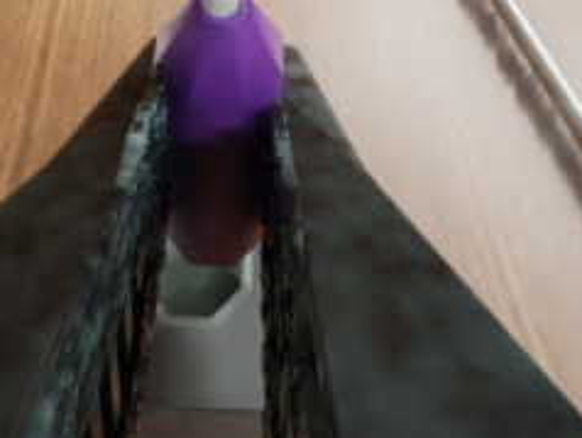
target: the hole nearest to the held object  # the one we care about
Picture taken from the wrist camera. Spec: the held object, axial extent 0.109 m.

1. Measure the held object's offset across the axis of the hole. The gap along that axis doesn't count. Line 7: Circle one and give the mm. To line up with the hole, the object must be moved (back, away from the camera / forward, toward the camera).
Back, away from the camera, 2 mm
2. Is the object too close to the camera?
Yes.
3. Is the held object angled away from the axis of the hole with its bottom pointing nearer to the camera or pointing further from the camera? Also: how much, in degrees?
nearer, 1°
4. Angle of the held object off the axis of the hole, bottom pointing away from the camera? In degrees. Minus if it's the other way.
-1
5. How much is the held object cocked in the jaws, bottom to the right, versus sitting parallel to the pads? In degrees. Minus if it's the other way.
0
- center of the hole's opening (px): [195, 260]
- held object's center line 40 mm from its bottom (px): [219, 39]
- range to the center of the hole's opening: 12.9 cm
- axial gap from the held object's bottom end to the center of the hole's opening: 18 mm
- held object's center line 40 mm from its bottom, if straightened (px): [220, 46]
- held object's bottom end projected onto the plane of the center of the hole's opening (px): [214, 272]
